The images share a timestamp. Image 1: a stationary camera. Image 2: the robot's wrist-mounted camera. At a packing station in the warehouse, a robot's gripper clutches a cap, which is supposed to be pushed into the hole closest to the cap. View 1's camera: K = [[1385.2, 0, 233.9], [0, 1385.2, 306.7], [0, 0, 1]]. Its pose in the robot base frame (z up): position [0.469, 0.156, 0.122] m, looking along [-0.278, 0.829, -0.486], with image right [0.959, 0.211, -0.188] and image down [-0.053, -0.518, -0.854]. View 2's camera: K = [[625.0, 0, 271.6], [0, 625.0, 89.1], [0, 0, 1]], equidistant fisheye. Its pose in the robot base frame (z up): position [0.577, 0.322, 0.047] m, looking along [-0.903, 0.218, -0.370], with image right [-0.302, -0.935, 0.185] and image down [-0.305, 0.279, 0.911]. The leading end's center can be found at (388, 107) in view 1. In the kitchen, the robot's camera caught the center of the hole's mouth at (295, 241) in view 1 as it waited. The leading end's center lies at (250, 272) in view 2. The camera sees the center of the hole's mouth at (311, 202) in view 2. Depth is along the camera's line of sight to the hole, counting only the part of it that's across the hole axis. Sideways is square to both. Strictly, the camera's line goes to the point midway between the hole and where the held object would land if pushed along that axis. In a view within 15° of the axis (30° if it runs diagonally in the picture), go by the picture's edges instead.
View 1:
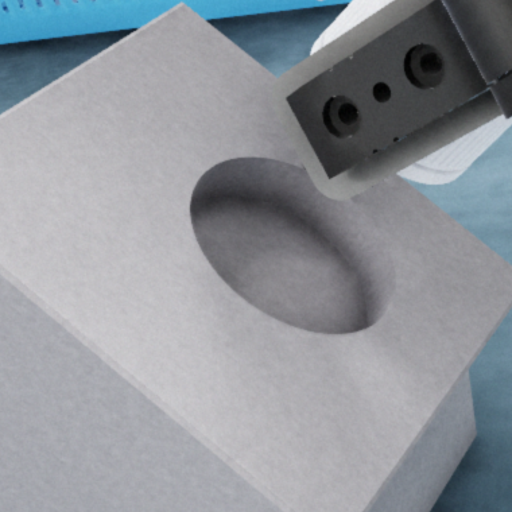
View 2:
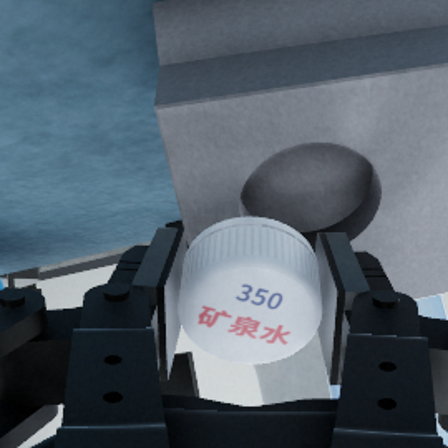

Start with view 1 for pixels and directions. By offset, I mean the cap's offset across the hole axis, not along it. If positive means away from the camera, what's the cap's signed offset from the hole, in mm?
+18 mm
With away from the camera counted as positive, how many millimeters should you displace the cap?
-18 mm
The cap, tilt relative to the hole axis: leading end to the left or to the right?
left
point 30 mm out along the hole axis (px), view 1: (383, 116)
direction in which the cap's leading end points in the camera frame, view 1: [-0.55, 0.55, 0.63]
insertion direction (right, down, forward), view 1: [-0.42, 0.61, 0.67]
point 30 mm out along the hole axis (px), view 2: (331, 281)
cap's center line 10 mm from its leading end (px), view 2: (250, 298)
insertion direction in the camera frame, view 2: [-0.10, -0.47, 0.88]
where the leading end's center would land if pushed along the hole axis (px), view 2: (245, 219)
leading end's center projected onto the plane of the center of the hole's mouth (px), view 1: (332, 188)
